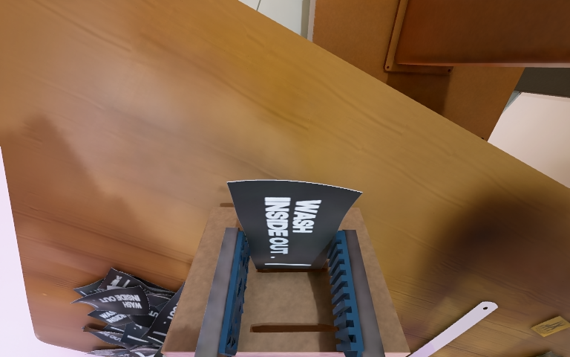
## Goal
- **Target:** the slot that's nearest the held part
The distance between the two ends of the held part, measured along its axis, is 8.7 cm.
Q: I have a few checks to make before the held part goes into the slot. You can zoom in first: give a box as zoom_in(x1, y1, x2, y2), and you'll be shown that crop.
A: zoom_in(170, 60, 410, 300)
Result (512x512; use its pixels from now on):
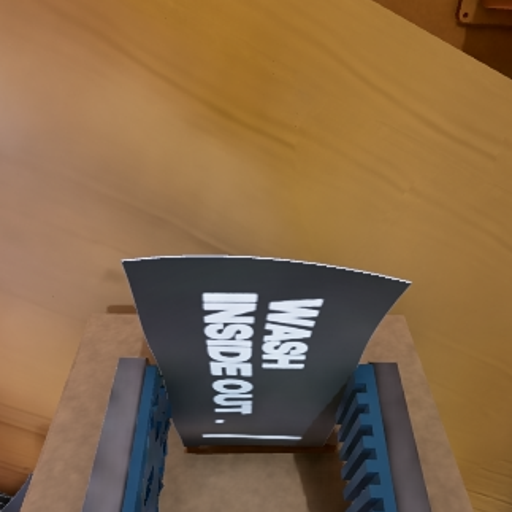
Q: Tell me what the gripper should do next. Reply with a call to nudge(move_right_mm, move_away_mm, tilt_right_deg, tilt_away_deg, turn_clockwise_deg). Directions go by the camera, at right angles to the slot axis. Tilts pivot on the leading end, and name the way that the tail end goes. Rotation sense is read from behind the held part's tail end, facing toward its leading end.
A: nudge(2.3, 0.1, -1, 12, 0)
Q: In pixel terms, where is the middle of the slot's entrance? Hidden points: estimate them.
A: [261, 446]
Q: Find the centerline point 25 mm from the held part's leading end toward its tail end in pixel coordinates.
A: [254, 416]
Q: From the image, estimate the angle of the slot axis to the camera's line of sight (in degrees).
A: 28
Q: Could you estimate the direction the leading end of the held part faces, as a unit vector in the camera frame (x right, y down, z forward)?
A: [0.00, 0.62, 0.79]
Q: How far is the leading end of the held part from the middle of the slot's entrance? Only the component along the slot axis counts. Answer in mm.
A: 0.3 mm
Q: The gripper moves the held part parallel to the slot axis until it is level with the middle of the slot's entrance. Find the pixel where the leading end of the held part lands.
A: [253, 446]
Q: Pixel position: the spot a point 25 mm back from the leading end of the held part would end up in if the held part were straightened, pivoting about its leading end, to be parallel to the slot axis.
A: [254, 395]
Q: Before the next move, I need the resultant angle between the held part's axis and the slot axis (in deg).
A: 12
